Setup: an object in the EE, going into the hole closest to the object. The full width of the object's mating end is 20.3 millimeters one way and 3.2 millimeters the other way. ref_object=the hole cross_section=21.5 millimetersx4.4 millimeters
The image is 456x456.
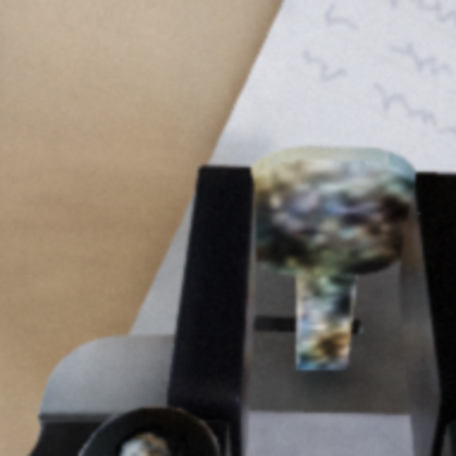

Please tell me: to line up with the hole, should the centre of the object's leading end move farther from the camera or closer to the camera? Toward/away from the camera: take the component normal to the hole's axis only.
Farther

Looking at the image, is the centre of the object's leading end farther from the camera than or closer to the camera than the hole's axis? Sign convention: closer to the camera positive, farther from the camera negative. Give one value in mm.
+11.3
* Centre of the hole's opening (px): (301, 324)

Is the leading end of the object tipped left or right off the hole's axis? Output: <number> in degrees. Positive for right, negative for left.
0
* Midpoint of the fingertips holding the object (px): (329, 227)
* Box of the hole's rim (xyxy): [240, 315, 362, 334]
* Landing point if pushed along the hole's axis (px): (320, 367)
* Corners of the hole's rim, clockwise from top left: (242, 315), (360, 319), (362, 334), (240, 330)
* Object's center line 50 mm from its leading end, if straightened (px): (342, 85)
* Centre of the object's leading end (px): (321, 361)

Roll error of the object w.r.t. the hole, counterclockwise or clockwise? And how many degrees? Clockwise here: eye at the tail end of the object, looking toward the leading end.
Counterclockwise, 2°

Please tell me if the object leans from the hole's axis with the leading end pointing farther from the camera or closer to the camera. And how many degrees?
Farther, 22°
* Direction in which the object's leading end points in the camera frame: [-0.08, 0.60, 0.80]
